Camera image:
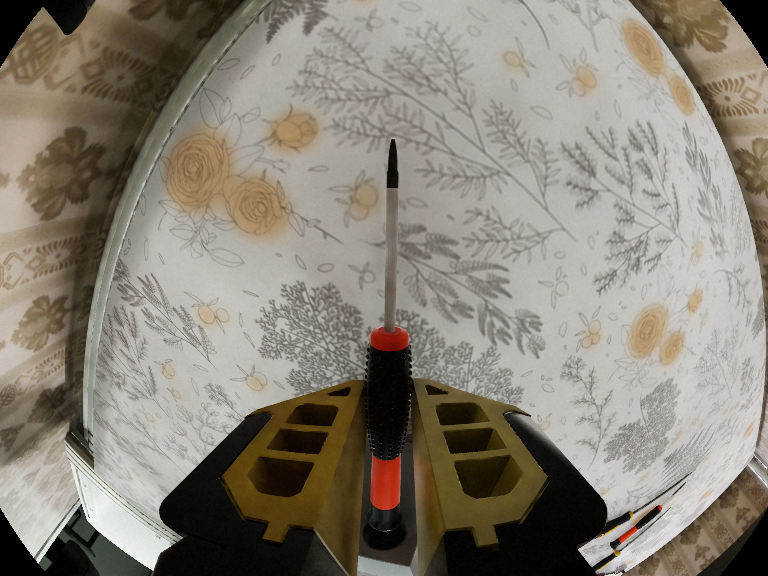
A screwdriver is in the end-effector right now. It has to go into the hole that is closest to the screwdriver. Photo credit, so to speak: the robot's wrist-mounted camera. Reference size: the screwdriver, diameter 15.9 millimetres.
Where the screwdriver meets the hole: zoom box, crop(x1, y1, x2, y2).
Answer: crop(300, 416, 460, 576)
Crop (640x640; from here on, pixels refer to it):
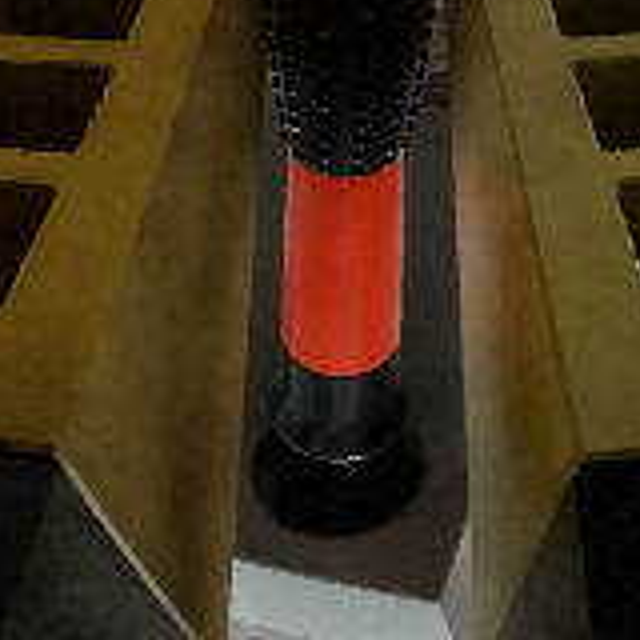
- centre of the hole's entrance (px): (337, 464)
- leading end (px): (338, 408)
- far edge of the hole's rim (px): (311, 399)
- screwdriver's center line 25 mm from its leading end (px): (341, 288)
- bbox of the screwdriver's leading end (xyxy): [267, 354, 409, 465]
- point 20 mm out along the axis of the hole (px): (302, 380)
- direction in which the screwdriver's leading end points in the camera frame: [-0.01, 0.96, 0.28]
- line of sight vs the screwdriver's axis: 30°
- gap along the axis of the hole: 2.4 mm
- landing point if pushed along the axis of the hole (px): (341, 418)

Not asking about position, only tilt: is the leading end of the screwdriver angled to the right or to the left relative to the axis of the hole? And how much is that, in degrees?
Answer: 10° left

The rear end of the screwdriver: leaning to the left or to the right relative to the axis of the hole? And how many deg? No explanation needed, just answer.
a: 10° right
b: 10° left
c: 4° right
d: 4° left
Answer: a

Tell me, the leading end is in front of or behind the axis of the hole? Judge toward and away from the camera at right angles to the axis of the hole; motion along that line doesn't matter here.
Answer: behind

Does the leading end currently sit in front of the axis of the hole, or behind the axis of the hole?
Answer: behind
